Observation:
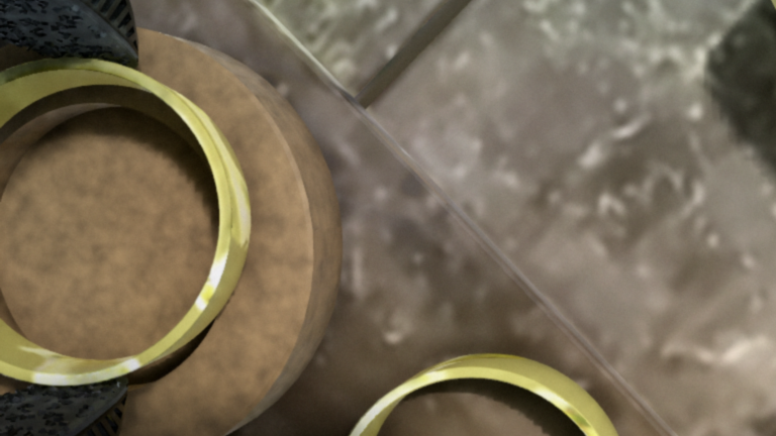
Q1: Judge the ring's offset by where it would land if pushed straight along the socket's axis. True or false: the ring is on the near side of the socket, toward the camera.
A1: True
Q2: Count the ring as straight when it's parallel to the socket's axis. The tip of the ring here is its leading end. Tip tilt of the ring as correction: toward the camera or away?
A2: As correction, the tip should be tilted 13° toward the camera.
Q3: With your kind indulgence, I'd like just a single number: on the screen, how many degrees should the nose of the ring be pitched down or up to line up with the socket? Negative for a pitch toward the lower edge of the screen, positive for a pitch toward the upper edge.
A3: +2°
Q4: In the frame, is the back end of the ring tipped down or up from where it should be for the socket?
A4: up
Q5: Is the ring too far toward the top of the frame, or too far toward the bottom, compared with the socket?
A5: Too far toward the top
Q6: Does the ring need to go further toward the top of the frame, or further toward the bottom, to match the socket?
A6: Further toward the bottom
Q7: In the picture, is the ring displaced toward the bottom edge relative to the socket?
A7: No
